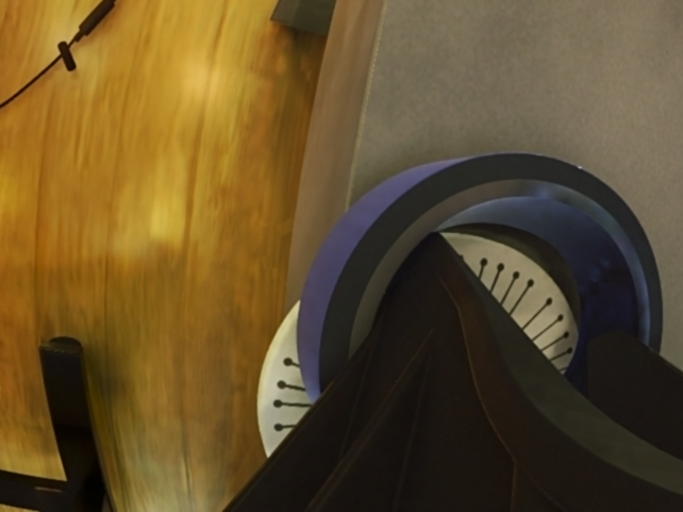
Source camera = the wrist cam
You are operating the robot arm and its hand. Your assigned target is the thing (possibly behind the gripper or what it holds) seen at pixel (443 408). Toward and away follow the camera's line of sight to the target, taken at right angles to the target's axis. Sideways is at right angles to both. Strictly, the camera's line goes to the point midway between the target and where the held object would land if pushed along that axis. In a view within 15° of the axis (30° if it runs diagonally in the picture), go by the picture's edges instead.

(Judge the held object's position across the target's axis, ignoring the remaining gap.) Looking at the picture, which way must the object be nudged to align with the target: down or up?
Down

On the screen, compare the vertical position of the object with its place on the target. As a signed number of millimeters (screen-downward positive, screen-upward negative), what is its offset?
-22 mm

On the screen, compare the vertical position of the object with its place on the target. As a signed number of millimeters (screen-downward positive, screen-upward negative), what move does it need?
+22 mm

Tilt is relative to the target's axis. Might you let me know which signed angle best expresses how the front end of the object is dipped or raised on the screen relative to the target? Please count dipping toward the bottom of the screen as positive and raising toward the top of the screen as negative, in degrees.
+3.5°

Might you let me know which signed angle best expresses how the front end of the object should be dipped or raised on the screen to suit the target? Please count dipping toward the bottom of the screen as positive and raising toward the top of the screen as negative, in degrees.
-3.5°
